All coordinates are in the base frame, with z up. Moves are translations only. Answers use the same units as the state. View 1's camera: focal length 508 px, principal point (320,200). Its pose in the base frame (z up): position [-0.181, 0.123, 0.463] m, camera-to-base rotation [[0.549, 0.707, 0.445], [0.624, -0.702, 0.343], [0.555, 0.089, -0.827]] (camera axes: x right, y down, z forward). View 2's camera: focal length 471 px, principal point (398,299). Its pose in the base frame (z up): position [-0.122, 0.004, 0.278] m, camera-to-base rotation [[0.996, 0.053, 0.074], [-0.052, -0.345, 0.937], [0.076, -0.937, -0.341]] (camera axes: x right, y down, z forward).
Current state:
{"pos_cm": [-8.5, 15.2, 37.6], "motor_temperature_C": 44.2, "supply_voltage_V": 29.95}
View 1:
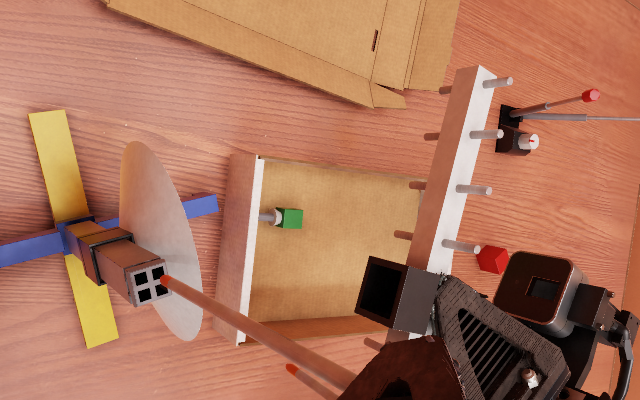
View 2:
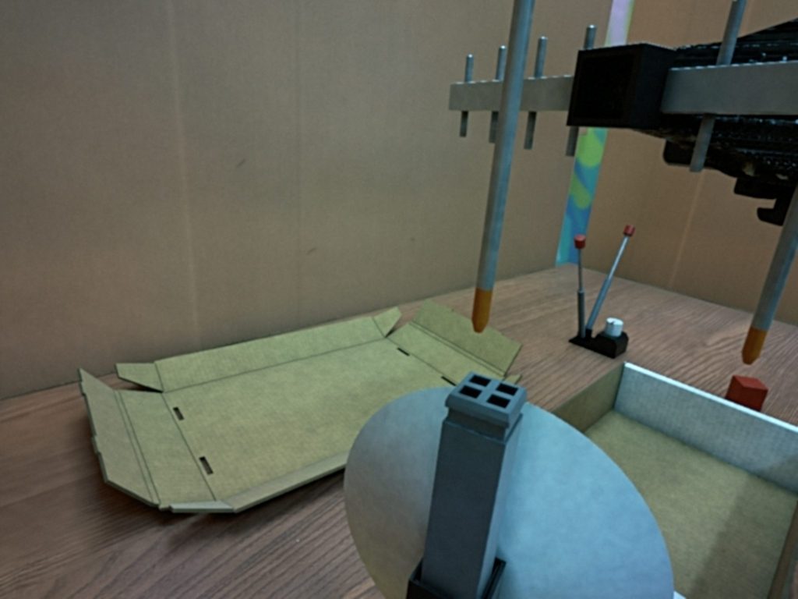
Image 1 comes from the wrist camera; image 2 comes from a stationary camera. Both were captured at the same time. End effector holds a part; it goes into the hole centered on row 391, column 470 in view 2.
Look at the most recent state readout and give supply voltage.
29.95 V
